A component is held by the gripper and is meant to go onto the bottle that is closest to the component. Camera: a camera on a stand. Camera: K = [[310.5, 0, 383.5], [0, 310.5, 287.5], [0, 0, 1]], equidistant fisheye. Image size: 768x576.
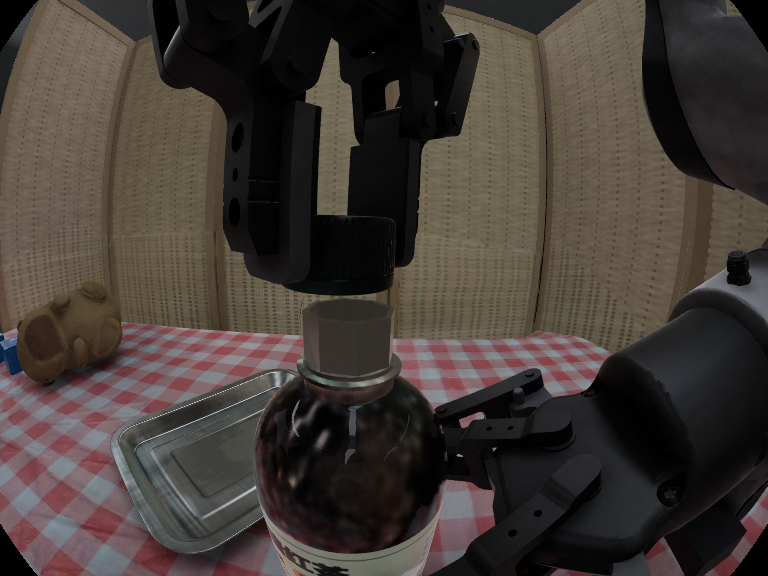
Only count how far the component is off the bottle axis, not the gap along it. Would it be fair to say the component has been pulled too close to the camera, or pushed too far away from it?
pushed

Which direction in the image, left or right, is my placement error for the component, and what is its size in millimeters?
Left, 3.3 mm

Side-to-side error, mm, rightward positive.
-3.3 mm
